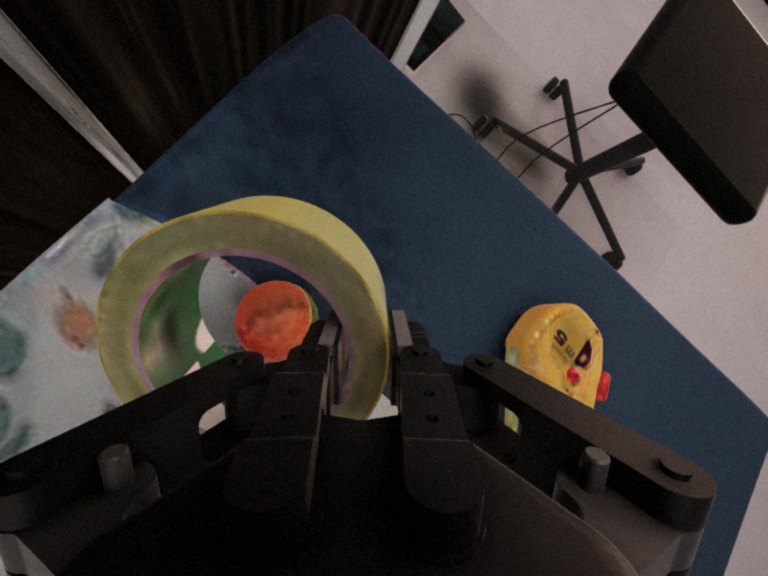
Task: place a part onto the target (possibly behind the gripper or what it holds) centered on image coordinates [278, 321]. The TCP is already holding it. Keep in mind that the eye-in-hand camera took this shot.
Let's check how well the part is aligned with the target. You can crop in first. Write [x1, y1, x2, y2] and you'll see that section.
[130, 180, 460, 510]
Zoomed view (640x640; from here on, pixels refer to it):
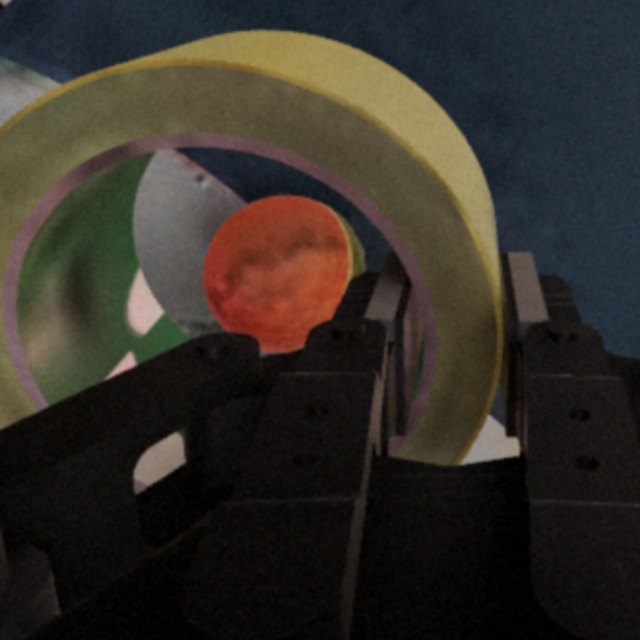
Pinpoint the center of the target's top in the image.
(287, 274)
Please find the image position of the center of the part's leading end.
(286, 245)
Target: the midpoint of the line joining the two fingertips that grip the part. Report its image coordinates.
(459, 307)
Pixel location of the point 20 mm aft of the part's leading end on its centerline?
(264, 279)
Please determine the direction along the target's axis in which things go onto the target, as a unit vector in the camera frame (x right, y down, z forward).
[-0.29, 0.08, 0.95]
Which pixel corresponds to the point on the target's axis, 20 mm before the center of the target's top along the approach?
(288, 274)
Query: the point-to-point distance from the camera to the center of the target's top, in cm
21.5 cm
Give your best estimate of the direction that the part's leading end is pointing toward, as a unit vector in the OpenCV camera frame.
[-0.02, -0.33, 0.94]
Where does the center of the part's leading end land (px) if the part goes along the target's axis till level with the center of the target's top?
(284, 249)
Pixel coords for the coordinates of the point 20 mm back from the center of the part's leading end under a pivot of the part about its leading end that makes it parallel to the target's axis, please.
(288, 242)
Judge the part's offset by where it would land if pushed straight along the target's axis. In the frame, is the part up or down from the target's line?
It's up from the line in the frame.
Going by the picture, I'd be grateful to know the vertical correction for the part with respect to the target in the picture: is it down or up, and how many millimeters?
Down, 7.0 mm
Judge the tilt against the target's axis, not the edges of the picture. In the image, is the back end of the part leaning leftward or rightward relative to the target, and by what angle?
Leftward, 14.2°
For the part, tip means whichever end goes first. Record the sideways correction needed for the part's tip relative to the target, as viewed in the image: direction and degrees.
Left, 14.2°
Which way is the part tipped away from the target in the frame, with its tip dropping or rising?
rising
